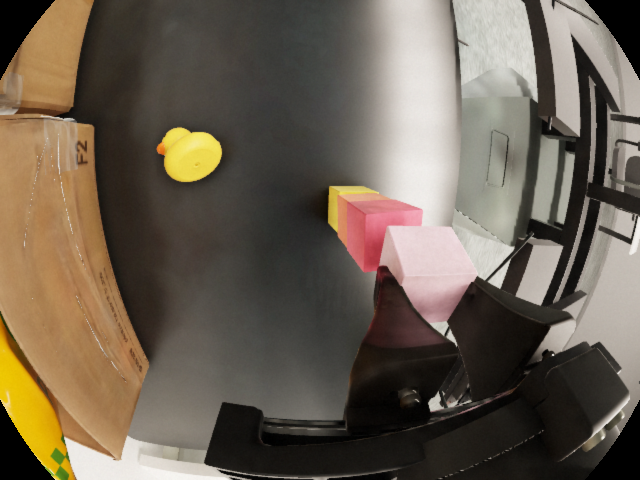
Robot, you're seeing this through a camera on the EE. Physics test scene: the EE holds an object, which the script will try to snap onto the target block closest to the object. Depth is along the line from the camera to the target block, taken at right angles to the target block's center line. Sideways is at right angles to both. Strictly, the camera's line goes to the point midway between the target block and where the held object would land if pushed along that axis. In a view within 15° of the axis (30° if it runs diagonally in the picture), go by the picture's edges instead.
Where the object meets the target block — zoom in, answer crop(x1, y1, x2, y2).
crop(340, 170, 500, 330)
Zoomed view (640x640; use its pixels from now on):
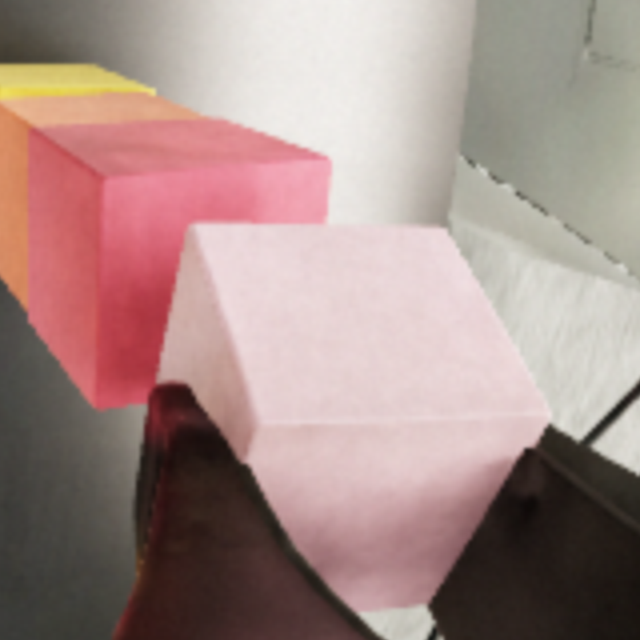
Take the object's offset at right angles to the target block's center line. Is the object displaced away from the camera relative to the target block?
Yes
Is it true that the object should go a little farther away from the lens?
No
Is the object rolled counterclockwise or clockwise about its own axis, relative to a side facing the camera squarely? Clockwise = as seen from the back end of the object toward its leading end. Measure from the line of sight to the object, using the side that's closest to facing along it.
Clockwise
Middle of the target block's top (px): (217, 285)
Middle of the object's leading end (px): (291, 329)
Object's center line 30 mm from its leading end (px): (357, 506)
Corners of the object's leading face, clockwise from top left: (186, 217), (445, 224), (371, 418), (144, 424)
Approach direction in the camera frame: [-0.19, -0.33, 0.92]
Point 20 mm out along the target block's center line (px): (289, 339)
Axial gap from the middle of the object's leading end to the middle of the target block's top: 14.2 mm
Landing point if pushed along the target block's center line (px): (241, 292)
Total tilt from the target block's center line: 21.9°
